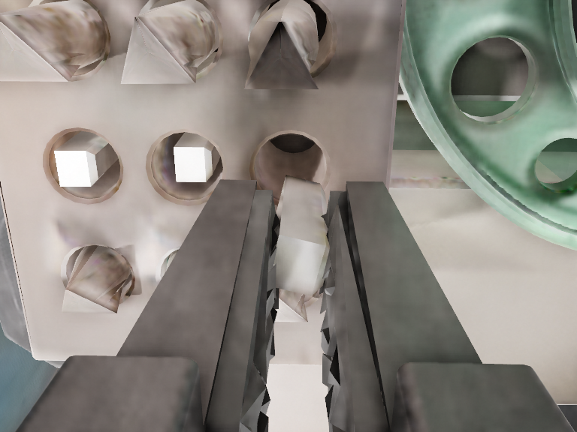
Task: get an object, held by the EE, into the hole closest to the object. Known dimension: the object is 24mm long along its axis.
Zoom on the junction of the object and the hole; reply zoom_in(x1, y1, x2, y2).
zoom_in(180, 120, 400, 340)
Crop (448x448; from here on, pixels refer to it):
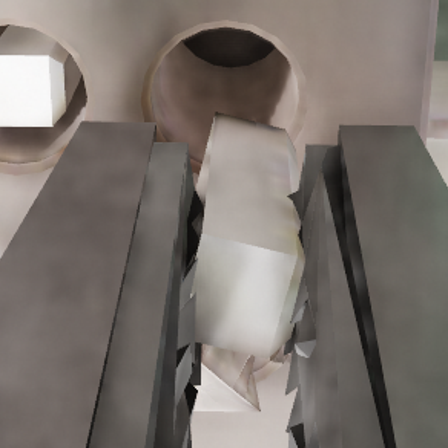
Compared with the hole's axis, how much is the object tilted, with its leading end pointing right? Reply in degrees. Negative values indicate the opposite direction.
0
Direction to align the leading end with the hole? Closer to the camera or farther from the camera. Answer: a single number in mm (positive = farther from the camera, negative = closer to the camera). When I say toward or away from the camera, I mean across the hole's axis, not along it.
-0.4
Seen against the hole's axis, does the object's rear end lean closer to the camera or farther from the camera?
Closer
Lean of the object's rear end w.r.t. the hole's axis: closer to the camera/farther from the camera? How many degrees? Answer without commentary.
4 degrees closer
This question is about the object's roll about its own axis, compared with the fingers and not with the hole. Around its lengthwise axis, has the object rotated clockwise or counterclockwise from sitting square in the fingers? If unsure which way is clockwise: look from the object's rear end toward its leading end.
Clockwise
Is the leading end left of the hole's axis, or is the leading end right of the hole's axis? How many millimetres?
1.8 mm right
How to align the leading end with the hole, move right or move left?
Left
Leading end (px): [246, 161]
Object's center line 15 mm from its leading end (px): [245, 239]
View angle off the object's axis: 18 degrees
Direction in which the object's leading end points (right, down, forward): [0.03, -0.33, 0.94]
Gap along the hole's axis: 12.0 mm
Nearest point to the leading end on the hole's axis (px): [220, 155]
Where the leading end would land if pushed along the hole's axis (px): [247, 106]
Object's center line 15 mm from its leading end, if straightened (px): [245, 255]
